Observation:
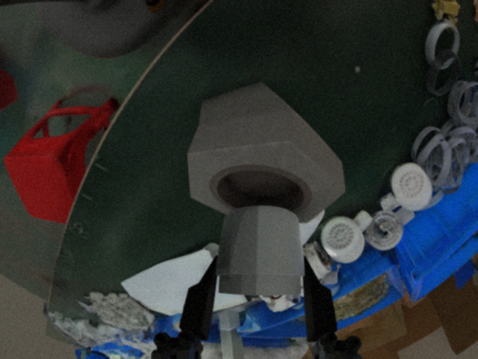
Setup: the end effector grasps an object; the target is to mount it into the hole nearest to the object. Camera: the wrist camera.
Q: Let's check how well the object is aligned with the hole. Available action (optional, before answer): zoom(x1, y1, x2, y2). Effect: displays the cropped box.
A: zoom(170, 80, 430, 340)
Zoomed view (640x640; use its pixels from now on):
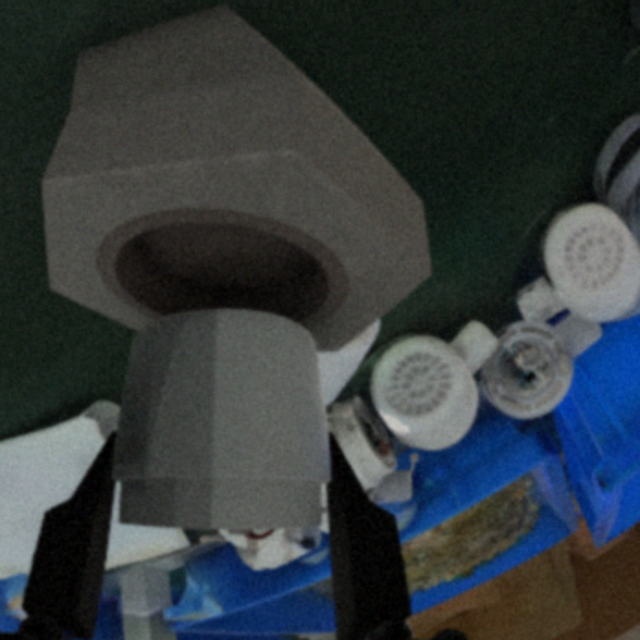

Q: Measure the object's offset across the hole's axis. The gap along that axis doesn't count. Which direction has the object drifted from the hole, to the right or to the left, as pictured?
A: It has drifted to the right.

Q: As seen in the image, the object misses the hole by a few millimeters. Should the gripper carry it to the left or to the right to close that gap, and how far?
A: To the left, 2.8 mm

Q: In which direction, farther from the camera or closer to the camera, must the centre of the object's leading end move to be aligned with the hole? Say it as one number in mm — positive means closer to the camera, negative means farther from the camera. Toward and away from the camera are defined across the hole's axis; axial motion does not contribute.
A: 22.3

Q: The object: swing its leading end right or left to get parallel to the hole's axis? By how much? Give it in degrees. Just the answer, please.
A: right, 7°

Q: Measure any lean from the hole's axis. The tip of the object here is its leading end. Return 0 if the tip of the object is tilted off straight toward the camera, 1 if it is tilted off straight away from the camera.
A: 0

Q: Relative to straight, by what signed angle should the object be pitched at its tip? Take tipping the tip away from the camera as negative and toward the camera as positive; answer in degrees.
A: -3°
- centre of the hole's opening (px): (220, 285)
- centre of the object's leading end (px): (223, 338)
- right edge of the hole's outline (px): (327, 298)
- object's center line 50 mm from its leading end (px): (220, 508)
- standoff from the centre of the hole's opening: 5.6 mm
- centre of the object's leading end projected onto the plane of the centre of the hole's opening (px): (225, 321)
